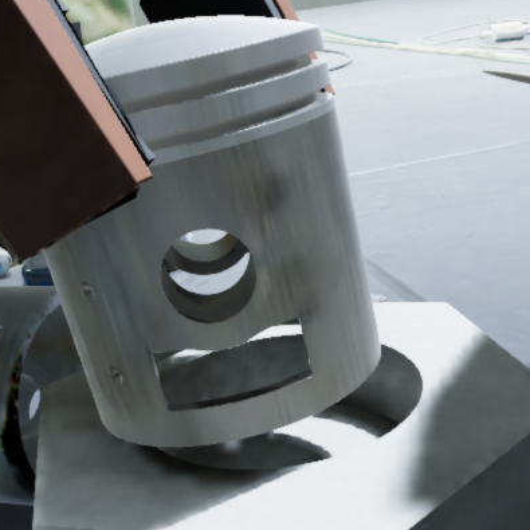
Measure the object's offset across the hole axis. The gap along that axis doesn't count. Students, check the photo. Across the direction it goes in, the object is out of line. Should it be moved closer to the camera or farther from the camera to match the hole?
Farther
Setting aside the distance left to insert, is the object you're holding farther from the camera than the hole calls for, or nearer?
Nearer
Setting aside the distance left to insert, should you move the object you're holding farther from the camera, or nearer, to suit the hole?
Farther
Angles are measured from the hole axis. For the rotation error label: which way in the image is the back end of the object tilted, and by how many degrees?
Left, 5°
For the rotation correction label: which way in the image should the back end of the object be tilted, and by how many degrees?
Right, 5°
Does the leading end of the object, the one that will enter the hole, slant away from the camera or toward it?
toward
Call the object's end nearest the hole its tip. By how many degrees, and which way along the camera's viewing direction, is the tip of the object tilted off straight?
3° toward the camera
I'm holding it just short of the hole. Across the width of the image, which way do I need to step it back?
To the right.
